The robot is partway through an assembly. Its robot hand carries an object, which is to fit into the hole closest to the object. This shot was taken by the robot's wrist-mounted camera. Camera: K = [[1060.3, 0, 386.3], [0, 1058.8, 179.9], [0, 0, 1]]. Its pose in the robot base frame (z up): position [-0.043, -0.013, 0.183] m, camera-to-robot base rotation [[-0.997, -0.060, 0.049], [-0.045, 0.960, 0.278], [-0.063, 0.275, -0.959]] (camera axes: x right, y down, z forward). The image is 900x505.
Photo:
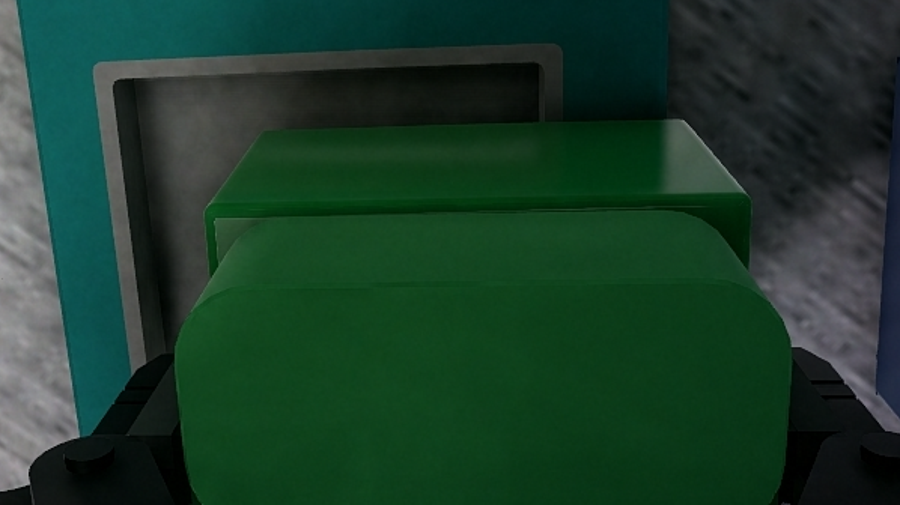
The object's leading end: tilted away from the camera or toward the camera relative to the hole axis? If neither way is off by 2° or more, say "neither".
neither

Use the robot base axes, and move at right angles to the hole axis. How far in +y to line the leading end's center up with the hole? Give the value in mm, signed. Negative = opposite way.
-5.9

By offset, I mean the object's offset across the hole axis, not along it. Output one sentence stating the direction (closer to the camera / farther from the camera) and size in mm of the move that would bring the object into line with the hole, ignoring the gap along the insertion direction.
Move it 4.6 mm closer to the camera.

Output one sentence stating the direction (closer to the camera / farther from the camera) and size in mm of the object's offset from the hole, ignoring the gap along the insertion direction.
The object is 4.6 mm farther from the camera.

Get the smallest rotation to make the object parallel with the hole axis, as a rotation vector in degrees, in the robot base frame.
[0, 0, 0]

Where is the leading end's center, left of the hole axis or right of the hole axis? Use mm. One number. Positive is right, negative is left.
21.9

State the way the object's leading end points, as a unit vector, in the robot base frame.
[0.00, 0.00, -1.00]

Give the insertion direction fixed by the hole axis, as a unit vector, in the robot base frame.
[0.00, 0.00, -1.00]

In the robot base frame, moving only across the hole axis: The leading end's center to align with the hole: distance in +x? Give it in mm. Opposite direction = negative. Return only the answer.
21.6

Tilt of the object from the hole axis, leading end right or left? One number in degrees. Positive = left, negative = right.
0

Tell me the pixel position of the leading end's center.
[474, 322]

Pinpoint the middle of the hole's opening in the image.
[338, 273]

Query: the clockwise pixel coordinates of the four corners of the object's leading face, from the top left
[256, 129], [689, 118], [675, 501], [286, 501]

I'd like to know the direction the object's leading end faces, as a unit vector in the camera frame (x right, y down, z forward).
[0.07, -0.28, 0.96]

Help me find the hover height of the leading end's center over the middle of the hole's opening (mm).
1.9 mm

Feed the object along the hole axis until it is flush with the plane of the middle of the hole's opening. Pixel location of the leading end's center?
[474, 318]

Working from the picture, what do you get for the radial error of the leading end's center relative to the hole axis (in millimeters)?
22.4 mm
